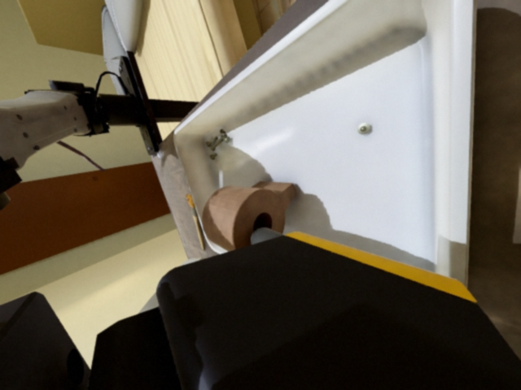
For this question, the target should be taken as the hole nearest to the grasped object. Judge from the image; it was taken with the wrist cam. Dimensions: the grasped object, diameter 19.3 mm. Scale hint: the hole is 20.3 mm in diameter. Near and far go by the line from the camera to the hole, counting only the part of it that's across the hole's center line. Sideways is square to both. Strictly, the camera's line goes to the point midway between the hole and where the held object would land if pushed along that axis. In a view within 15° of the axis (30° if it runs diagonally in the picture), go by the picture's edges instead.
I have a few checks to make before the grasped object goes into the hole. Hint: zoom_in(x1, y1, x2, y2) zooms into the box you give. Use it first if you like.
zoom_in(190, 190, 290, 290)
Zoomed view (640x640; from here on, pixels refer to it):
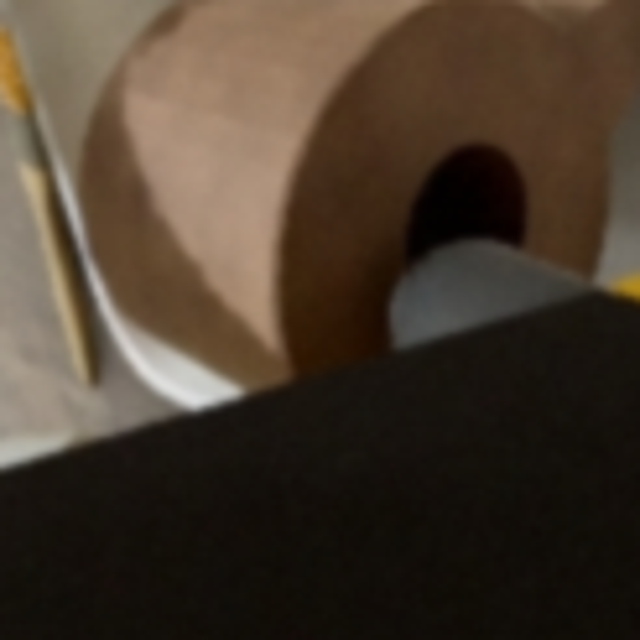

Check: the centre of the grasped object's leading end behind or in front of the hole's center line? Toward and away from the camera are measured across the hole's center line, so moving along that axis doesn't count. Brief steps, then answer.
Leading end at x=435, y=299, hole at x=469, y=229
Gap along the axis ≈ 1.3 mm
Pushed straight in, it lands at x=427, y=295
Its miss has a component of 18.4 px toward the viewer
Scale that way ≈ 5.86 px/mm
Offset = 18.4 / 5.86 = 3.1 mm
=> in front

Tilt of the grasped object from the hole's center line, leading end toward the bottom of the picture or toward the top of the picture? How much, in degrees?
7 deg up

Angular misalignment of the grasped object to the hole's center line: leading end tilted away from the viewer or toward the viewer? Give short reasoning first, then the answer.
If it were straight, the grasped object would be seen about 48° from end-on
It's seen about 37° from end-on
Its rear end leans 48 - 37 = 11° toward the viewer, so its leading end points away from the viewer
=> away

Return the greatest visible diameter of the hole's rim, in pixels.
176

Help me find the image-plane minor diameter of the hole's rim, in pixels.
116

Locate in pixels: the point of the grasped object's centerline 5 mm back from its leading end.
x=459, y=314

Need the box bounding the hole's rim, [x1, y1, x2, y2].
[406, 143, 526, 315]

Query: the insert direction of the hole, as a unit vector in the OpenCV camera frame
[-0.71, -0.10, 0.70]

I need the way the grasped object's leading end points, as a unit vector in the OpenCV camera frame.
[-0.52, -0.12, 0.84]

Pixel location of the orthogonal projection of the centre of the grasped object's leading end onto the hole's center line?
x=477, y=231

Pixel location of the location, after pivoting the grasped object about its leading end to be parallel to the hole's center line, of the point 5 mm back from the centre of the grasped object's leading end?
x=467, y=311

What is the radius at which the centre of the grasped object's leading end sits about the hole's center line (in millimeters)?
9.2
